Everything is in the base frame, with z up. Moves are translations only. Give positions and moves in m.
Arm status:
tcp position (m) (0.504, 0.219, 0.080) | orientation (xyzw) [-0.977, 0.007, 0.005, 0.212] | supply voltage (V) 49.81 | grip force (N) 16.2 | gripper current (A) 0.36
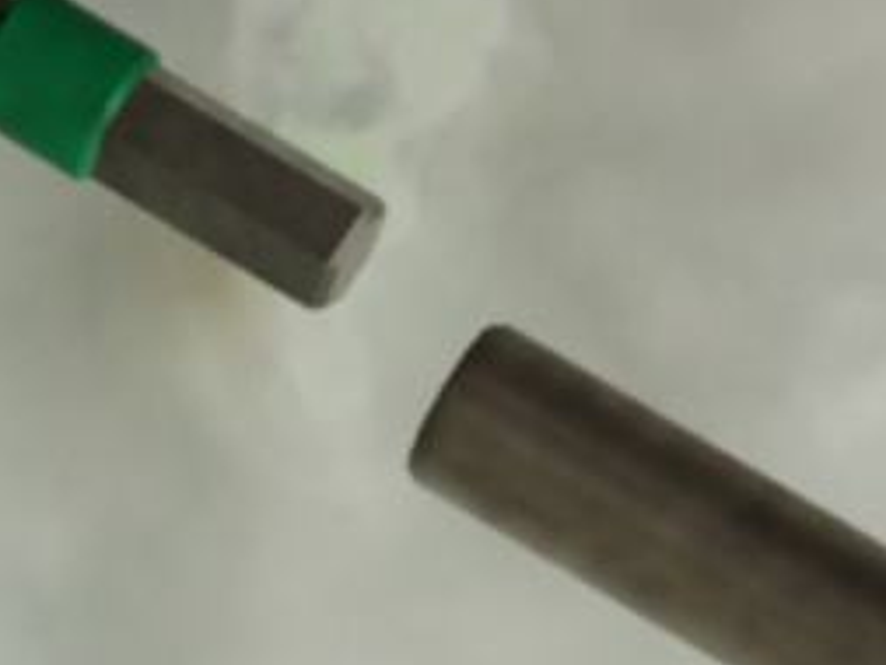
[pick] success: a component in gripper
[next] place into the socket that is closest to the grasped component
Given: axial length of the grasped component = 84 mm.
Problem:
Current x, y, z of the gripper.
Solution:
(0.504, 0.219, 0.080)
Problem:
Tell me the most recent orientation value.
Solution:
[-0.977, 0.007, 0.005, 0.212]
